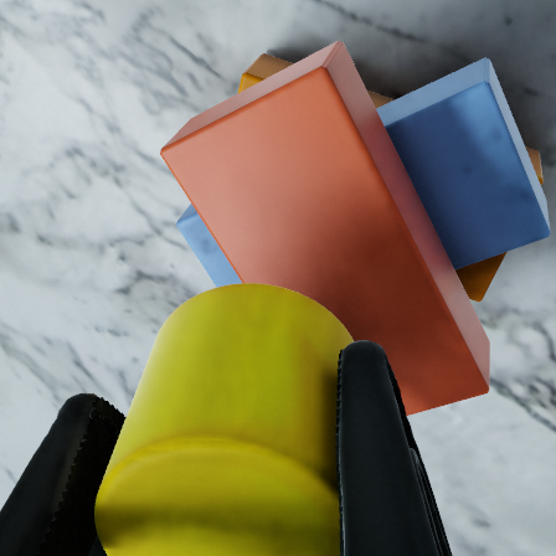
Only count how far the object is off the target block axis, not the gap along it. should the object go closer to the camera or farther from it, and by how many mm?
closer to the camera, 6.6 mm
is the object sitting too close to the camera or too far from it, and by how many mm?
too far from the camera, 6.6 mm
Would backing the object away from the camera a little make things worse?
Yes
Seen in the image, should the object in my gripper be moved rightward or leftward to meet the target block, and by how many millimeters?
Rightward, 5.7 mm
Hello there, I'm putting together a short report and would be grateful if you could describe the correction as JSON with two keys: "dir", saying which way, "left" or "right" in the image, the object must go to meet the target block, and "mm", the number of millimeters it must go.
{"dir": "right", "mm": 5.7}
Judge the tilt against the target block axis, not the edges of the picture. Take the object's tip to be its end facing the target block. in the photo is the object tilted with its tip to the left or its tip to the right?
left
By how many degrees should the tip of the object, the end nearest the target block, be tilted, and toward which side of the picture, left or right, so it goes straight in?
8° to the right
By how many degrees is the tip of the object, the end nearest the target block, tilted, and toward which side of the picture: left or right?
8° to the left
